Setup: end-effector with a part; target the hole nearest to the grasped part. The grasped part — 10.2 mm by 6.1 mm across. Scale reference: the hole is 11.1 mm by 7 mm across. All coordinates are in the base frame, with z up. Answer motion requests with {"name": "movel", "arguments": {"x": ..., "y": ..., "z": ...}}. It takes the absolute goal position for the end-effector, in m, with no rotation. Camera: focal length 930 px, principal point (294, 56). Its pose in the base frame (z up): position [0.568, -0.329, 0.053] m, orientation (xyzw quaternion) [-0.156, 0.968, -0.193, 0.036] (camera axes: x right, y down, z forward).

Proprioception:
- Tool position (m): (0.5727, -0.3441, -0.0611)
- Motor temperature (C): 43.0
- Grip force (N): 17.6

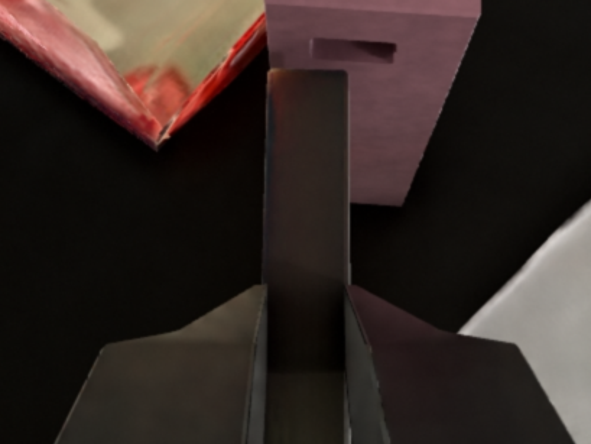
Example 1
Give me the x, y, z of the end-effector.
(0.5727, -0.3441, -0.0611)
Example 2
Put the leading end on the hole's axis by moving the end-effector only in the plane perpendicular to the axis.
{"name": "movel", "arguments": {"x": 0.5673, "y": -0.3454, "z": -0.0613}}
